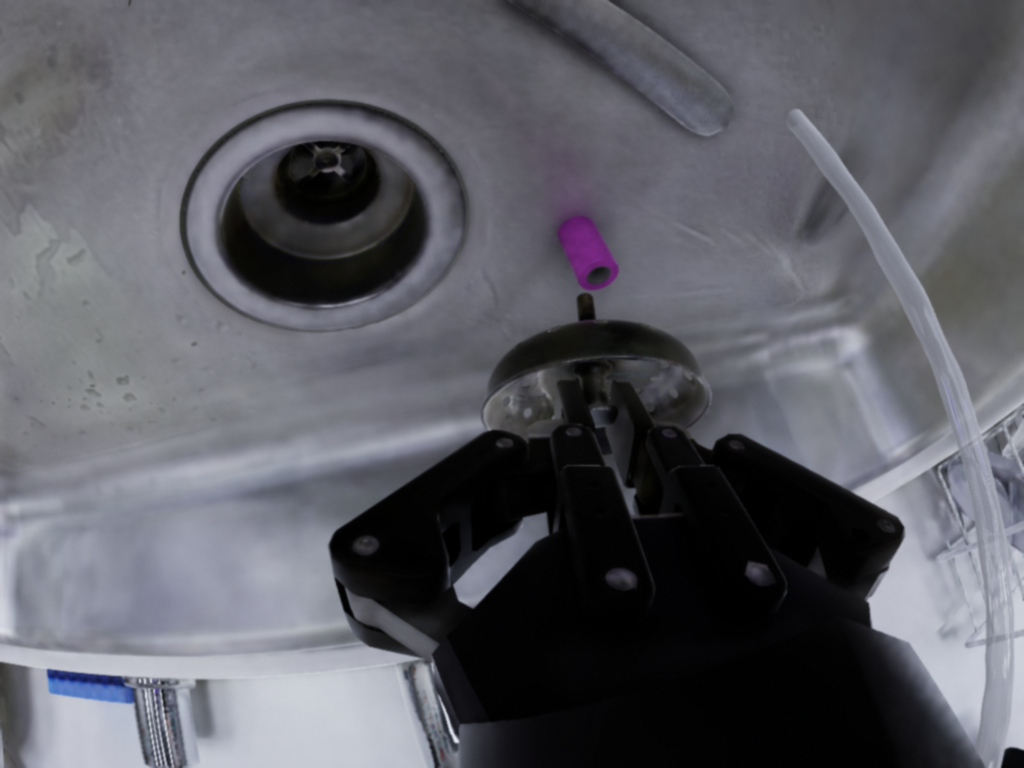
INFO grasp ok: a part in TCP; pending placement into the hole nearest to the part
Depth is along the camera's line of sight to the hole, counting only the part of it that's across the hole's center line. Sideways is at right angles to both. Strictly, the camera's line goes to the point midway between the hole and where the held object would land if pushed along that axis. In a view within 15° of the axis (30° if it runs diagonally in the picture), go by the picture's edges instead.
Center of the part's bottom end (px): [584, 296]
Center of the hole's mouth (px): [598, 275]
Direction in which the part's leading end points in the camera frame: [-0.01, -0.88, 0.47]
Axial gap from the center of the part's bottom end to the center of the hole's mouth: 4.1 mm
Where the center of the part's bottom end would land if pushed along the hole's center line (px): [581, 289]

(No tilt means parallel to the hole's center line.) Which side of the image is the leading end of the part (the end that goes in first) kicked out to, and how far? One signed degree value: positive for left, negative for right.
-14°

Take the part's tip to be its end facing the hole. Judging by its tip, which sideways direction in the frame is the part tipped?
Right

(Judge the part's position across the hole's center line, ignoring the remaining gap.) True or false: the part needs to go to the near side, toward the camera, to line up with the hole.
True

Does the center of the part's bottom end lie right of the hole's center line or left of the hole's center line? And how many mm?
8.8 mm left
